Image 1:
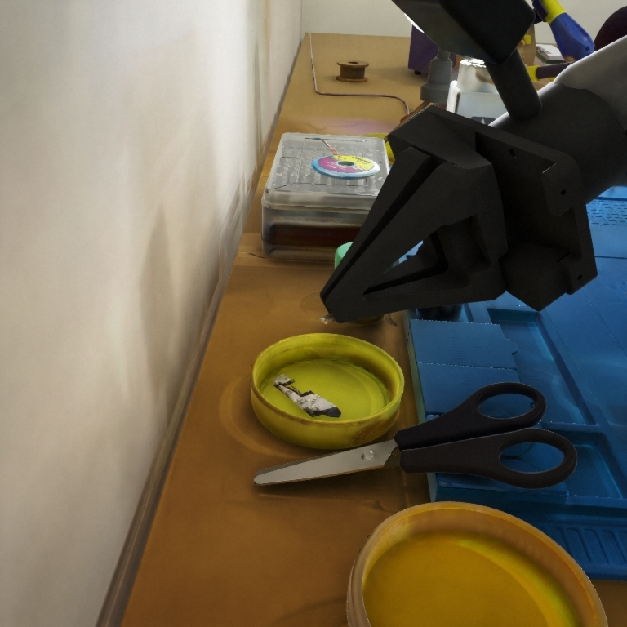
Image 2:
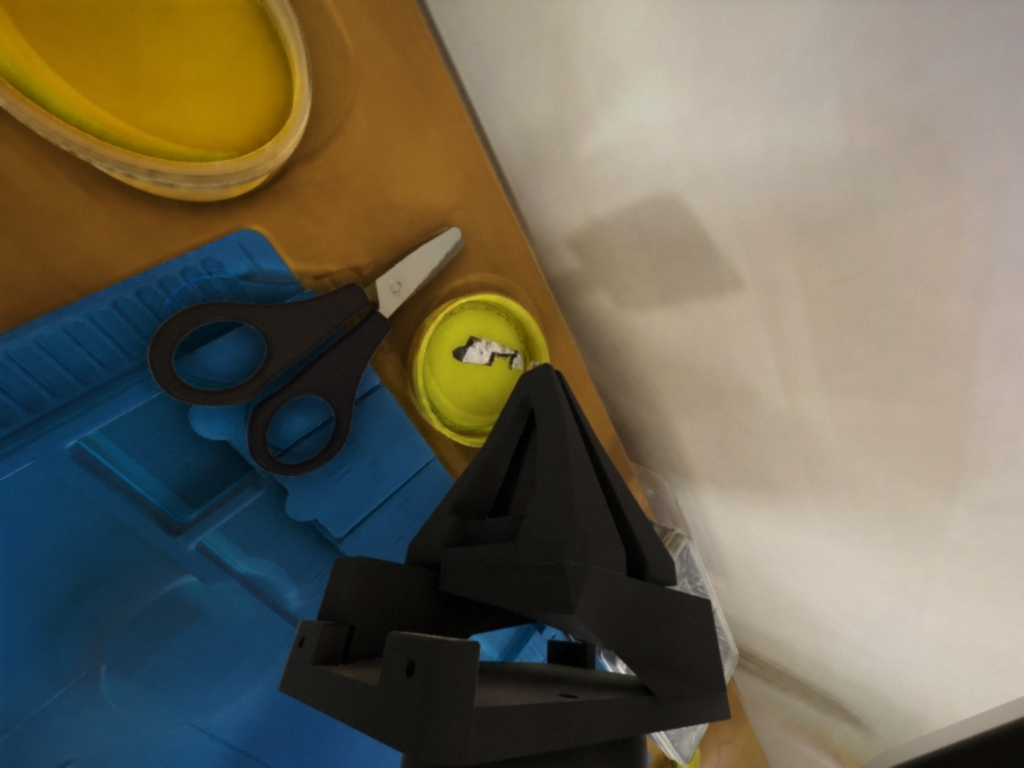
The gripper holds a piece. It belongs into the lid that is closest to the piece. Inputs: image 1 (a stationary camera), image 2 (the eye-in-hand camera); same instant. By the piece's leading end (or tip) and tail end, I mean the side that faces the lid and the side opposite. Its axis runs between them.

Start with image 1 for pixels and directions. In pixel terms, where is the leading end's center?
[329, 321]
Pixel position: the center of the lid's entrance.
[327, 373]
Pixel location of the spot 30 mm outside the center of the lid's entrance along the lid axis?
[330, 319]
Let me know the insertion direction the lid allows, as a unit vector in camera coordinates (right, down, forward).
[-0.04, 0.86, 0.50]
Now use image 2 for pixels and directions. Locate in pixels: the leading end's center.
[531, 371]
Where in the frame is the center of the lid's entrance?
[492, 370]
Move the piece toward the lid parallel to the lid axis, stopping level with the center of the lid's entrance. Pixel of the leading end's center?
[491, 367]
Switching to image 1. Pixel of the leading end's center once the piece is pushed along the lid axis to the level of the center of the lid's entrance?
[325, 375]
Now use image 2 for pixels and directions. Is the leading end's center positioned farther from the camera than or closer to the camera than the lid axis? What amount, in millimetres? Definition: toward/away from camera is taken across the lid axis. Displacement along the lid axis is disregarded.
0.5 mm closer
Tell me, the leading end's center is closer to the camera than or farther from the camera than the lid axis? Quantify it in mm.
0.5 mm closer
